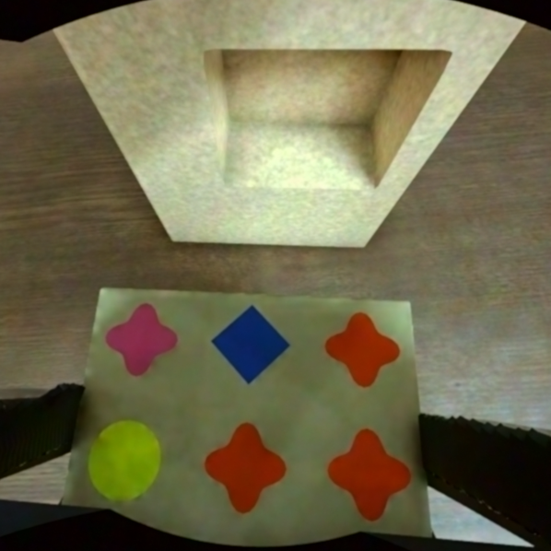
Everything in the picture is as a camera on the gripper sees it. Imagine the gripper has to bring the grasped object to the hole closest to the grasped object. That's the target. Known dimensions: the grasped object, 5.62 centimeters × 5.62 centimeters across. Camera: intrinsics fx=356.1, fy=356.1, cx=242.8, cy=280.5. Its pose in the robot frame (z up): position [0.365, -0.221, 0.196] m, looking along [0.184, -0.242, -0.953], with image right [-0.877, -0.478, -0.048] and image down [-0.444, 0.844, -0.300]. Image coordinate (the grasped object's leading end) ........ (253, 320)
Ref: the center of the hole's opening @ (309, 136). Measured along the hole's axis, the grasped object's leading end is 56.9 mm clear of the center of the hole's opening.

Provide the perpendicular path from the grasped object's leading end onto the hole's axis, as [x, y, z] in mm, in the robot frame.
[-12.9, -6.2, -1.3]
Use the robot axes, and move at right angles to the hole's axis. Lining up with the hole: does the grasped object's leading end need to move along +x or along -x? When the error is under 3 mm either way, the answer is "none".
-x
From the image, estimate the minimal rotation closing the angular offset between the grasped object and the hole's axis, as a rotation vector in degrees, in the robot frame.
[0, 0, 0]
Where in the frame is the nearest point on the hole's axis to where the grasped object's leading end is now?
(309, 324)
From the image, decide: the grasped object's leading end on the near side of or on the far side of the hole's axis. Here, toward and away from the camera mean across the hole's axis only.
near side
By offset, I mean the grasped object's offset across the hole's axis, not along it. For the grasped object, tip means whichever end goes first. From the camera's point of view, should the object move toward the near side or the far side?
Toward the far side.
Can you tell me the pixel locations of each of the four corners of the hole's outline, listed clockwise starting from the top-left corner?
(200, 48), (457, 49), (376, 190), (224, 186)
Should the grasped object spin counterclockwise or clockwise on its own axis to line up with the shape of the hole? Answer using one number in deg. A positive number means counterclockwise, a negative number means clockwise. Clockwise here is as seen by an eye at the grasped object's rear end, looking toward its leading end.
1
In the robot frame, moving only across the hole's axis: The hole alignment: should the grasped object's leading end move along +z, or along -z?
-z
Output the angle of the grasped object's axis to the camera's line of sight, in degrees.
78
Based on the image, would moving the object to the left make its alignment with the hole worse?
Yes
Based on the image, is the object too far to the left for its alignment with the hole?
Yes
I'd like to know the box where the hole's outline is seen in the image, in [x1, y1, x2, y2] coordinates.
[200, 48, 457, 190]
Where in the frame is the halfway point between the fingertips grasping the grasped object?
(248, 419)
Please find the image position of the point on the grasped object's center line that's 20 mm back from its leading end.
(249, 404)
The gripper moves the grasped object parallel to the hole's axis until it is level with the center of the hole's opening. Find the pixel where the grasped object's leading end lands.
(261, 132)
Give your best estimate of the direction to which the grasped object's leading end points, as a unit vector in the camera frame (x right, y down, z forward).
[0.06, -0.95, 0.31]
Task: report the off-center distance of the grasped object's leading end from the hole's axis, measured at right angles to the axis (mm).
14.4
